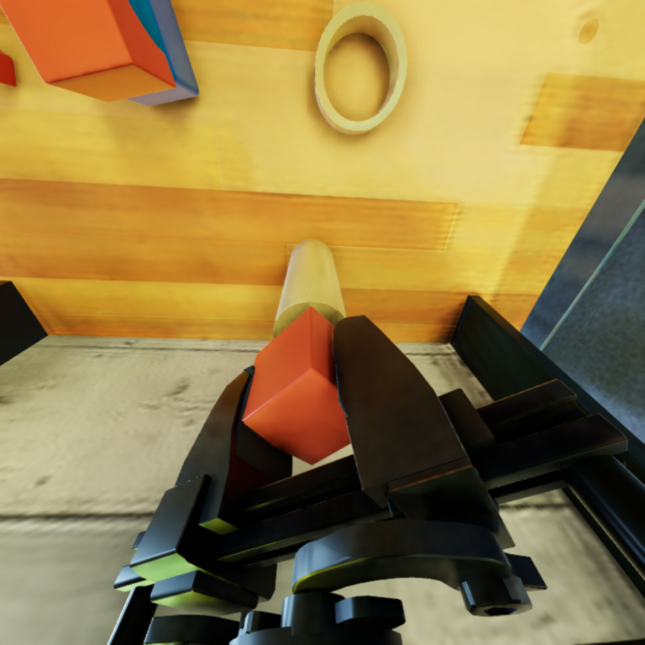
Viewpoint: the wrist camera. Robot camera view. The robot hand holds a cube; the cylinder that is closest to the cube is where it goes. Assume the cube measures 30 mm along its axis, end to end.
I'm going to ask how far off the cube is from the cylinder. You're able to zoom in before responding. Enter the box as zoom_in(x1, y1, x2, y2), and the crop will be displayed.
zoom_in(220, 290, 400, 470)
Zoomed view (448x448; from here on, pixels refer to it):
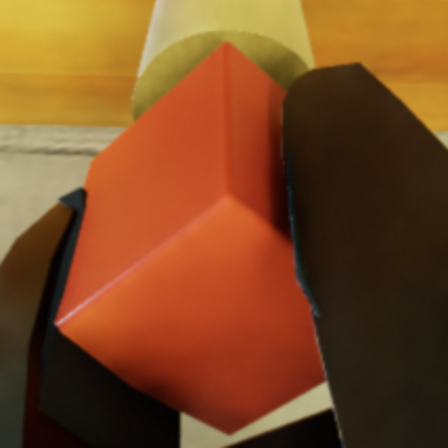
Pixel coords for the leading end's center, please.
(228, 159)
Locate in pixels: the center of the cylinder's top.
(227, 113)
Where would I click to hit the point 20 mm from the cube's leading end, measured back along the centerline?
(228, 262)
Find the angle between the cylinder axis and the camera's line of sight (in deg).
35.4
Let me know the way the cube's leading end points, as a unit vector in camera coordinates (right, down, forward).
[-0.03, -0.53, 0.85]
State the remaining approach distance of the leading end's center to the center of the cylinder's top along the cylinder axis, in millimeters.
5 mm
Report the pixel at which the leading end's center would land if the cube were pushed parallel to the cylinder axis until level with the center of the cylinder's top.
(228, 140)
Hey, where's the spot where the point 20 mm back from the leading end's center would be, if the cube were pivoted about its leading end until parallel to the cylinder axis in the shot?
(228, 263)
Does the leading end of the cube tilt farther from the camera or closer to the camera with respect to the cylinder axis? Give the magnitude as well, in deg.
0.5° farther
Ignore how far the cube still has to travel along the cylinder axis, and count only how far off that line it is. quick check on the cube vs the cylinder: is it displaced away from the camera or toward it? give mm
away from the camera, 5 mm
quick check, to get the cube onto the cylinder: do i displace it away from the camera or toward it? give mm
toward the camera, 5 mm
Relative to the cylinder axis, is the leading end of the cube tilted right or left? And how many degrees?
0.1° right
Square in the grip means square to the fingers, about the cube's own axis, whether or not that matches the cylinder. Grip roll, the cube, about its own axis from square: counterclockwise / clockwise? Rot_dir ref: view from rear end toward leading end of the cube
Counterclockwise
